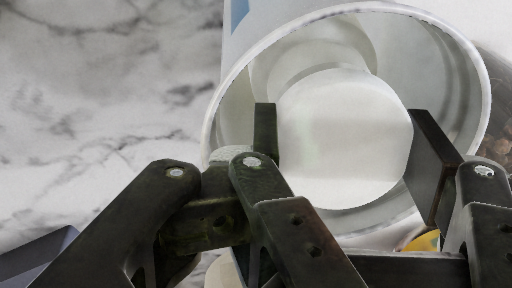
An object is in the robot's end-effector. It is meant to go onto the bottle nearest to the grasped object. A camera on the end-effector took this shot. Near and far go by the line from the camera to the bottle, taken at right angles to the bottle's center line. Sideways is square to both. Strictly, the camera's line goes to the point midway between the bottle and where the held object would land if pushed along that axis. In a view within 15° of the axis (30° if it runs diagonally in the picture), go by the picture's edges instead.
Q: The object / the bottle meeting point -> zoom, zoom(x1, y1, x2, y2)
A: zoom(210, 0, 440, 230)
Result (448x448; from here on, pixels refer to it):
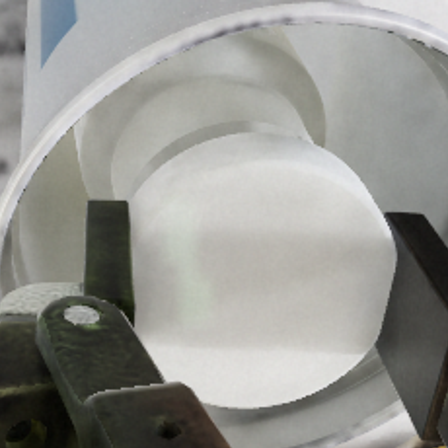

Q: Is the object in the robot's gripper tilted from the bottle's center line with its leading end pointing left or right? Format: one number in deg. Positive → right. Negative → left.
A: 1

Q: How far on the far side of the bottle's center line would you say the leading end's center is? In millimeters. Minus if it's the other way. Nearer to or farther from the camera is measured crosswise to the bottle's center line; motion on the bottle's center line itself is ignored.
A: -2.9

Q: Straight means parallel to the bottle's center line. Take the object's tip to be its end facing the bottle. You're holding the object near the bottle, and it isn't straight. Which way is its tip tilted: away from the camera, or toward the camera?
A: away
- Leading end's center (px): [245, 258]
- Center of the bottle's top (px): [226, 214]
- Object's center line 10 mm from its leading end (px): [254, 285]
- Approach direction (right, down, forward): [-0.10, -0.63, 0.77]
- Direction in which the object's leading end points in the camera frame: [-0.02, -0.47, 0.88]
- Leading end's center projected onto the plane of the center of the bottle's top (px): [224, 202]
